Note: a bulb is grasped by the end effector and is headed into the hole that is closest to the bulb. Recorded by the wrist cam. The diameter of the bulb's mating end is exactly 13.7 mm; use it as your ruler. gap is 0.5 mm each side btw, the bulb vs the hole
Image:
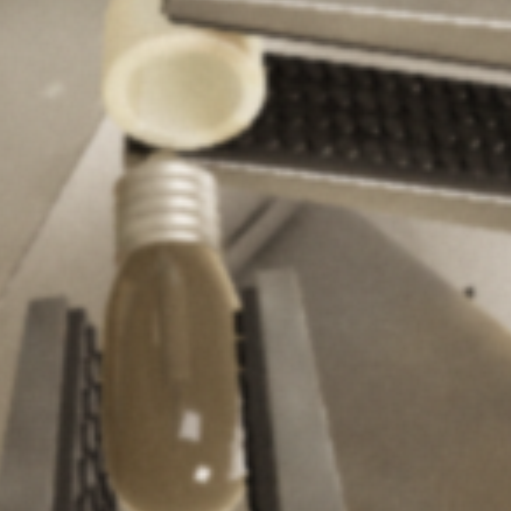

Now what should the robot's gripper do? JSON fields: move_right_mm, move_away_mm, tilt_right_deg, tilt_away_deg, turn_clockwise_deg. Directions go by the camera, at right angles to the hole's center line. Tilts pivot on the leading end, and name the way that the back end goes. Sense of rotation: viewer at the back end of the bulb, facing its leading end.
{"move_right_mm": 2.8, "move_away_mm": -10.0, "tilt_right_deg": -3, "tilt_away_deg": -9, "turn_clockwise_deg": 0}
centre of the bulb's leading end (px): (162, 157)
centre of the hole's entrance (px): (183, 96)
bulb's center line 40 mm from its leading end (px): (181, 469)
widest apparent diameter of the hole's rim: 116 px
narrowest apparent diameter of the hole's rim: 82 px
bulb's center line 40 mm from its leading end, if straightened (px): (163, 445)
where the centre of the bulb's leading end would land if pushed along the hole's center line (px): (162, 148)
